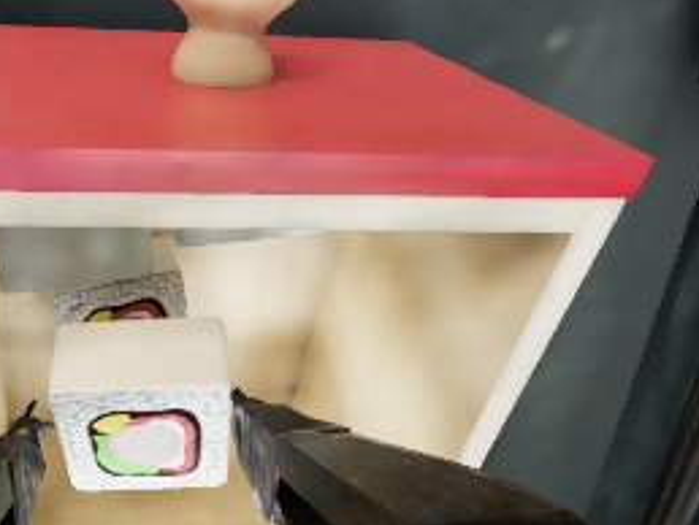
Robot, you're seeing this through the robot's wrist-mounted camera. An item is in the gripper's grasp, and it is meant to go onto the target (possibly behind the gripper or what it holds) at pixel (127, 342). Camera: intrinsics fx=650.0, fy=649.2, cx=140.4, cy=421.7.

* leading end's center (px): [144, 371]
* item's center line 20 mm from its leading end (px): [145, 439]
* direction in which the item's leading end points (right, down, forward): [0.00, -0.81, 0.59]
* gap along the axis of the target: 27.3 mm
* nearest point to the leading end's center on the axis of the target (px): [136, 402]
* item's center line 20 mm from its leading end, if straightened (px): [154, 425]
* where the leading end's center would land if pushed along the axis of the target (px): [134, 312]
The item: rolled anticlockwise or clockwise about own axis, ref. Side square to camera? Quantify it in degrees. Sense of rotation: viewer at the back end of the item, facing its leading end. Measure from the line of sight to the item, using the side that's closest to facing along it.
anticlockwise, 4 degrees
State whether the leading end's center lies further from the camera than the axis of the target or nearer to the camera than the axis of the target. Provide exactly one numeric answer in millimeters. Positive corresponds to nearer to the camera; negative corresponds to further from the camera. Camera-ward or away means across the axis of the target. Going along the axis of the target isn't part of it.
9.2
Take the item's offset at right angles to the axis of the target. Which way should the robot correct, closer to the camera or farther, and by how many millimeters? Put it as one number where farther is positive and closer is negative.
+9.2 mm
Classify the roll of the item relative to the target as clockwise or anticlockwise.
clockwise
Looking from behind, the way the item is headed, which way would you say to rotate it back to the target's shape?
Counterclockwise.
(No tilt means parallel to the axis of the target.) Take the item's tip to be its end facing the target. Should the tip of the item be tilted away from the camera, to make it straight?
Yes
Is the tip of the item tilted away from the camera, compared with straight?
No
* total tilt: 14 degrees
